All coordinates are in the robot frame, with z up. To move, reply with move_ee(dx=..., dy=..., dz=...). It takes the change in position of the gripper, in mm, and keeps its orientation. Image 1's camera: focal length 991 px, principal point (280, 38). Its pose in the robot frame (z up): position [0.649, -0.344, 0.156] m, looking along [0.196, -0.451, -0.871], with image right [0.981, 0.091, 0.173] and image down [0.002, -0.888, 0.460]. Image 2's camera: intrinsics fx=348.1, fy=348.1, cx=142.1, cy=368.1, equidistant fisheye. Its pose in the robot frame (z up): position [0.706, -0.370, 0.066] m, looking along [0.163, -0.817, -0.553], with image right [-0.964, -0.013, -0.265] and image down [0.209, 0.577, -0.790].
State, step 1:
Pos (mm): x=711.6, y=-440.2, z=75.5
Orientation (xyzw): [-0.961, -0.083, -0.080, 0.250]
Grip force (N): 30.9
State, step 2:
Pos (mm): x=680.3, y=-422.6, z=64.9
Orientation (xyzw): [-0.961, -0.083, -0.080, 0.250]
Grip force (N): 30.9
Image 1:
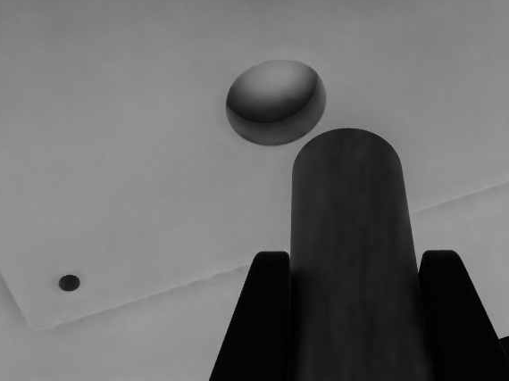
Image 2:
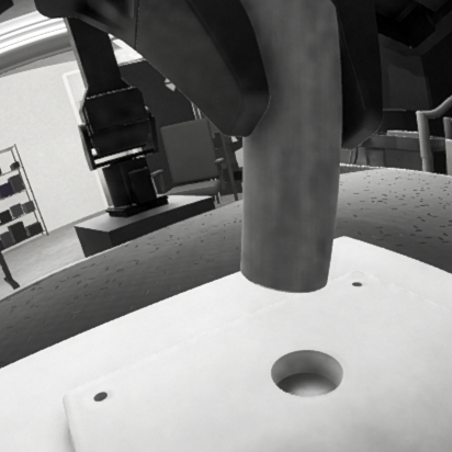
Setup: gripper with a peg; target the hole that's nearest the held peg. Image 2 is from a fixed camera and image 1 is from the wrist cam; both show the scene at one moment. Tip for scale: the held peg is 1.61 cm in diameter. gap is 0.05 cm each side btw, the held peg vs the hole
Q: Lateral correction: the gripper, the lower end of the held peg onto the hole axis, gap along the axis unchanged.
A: move_ee(dx=-5.7, dy=-3.6, dz=0.0)

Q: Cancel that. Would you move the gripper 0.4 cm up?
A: move_ee(dx=0.0, dy=0.0, dz=4.0)

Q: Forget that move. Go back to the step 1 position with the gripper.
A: move_ee(dx=31.3, dy=-17.6, dz=10.6)
